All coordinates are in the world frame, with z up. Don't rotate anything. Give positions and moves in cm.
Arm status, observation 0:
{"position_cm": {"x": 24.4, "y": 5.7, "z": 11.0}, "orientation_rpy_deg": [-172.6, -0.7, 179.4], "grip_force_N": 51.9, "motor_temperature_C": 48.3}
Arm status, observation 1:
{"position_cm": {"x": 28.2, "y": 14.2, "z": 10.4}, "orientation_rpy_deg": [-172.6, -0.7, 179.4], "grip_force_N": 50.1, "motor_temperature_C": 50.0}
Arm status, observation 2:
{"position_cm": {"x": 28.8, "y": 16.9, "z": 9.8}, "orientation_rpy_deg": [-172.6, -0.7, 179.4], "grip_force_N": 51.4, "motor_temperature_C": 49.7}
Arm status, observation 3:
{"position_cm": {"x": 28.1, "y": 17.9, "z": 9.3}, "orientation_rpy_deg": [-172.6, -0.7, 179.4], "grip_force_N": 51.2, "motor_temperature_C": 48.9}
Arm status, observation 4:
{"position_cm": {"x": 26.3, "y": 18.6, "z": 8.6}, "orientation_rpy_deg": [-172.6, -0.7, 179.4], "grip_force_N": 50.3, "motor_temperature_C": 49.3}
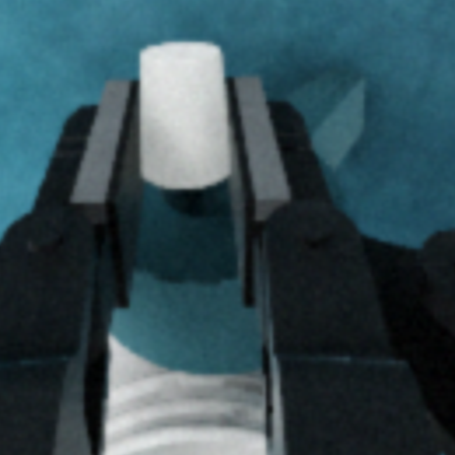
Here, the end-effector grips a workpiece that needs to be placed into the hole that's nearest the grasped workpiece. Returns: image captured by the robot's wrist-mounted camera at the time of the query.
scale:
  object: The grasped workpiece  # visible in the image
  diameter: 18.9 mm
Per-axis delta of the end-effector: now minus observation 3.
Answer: {"x": -1.8, "y": 0.7, "z": -0.7}
